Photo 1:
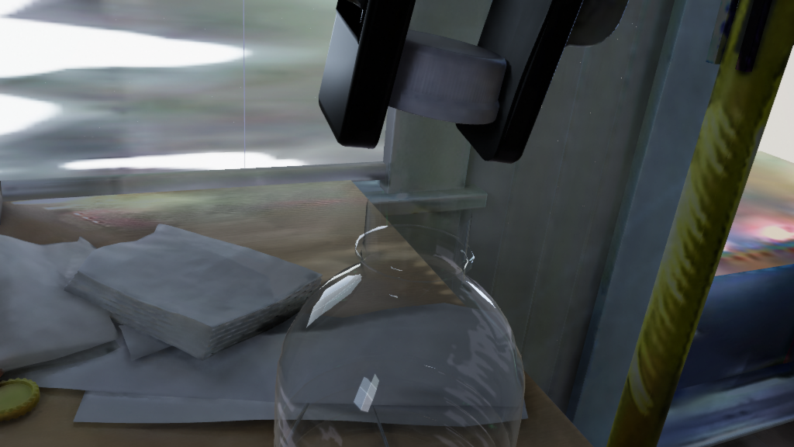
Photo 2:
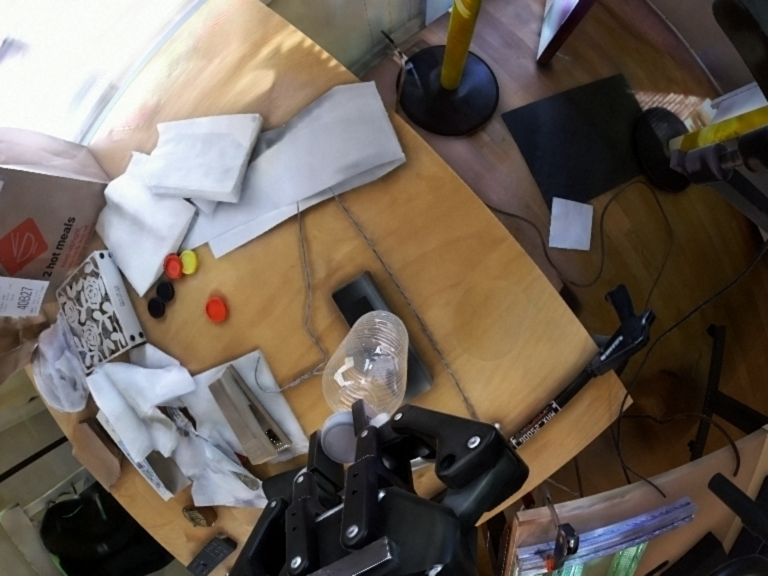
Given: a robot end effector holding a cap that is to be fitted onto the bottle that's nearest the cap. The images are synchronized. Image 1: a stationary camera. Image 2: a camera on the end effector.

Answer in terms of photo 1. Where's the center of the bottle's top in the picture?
(415, 246)

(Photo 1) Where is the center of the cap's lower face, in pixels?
(428, 102)

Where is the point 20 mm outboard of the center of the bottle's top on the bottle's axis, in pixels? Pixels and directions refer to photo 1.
(424, 164)

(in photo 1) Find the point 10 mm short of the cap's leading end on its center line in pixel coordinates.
(439, 53)

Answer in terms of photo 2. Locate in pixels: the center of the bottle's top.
(356, 404)

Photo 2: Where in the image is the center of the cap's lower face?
(347, 433)

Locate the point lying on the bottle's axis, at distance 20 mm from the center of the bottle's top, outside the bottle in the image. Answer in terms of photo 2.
(351, 418)

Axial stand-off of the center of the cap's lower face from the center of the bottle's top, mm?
34 mm

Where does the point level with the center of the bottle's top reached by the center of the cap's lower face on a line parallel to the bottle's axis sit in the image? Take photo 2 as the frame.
(356, 407)

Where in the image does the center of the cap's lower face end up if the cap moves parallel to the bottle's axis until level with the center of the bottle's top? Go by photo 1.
(411, 250)

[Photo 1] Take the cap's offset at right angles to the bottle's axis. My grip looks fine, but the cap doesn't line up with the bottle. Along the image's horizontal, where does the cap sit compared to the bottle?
To the left of it.

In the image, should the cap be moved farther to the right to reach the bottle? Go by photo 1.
Yes

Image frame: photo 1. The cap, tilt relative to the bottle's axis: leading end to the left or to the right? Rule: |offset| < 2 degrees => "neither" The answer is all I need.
Left

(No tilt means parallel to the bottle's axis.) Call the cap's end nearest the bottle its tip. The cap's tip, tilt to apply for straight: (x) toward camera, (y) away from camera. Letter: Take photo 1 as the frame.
y

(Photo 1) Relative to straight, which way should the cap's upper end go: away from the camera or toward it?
Its upper end should go toward the camera.

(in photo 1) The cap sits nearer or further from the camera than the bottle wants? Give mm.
Nearer, 2 mm.

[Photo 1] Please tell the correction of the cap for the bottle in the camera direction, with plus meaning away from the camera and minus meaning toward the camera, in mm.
+2 mm

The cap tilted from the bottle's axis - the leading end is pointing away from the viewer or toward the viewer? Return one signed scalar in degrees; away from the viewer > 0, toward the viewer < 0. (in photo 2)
+5.5

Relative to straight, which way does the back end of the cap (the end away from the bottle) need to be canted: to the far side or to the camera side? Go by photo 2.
Far side
